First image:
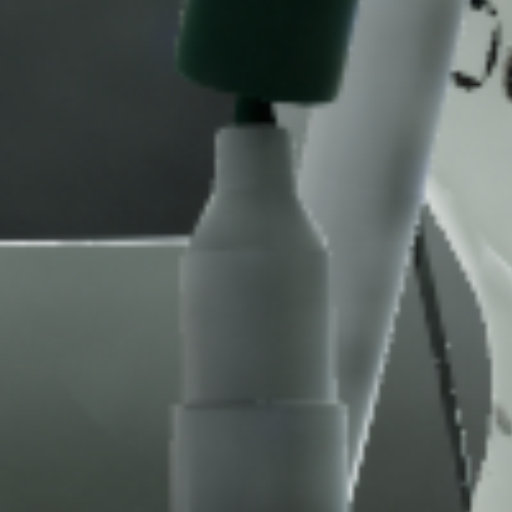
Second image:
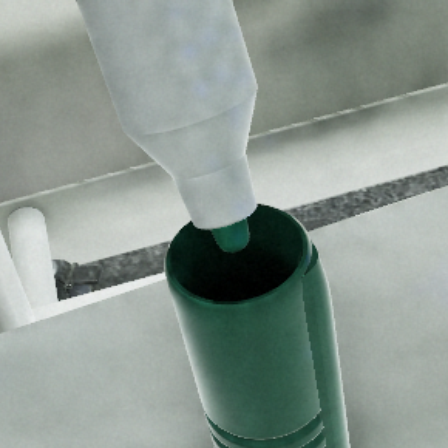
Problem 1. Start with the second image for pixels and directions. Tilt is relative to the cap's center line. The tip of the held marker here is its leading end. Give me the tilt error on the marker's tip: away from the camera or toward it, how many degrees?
Toward the camera, 23°

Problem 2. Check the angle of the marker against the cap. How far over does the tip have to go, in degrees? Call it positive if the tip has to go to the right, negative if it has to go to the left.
-7°
